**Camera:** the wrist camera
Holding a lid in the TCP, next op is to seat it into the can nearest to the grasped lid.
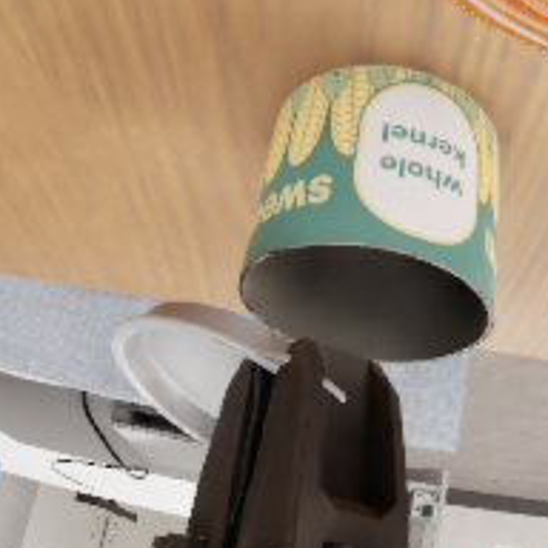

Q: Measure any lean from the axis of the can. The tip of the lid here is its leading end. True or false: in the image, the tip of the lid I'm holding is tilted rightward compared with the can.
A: True
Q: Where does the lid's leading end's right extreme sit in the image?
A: [363, 436]
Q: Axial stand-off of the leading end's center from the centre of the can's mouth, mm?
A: 24 mm
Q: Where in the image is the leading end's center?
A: [249, 383]
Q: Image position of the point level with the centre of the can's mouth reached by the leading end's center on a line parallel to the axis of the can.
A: [269, 293]
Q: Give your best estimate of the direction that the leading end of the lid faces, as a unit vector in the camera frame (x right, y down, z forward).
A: [0.47, -0.76, 0.46]
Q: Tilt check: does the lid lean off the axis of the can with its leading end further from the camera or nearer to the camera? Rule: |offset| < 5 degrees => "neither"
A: further
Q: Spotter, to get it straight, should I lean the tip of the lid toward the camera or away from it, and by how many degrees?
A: Toward the camera, 8°
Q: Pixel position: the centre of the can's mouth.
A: [364, 310]
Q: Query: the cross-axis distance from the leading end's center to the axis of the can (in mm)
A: 24 mm
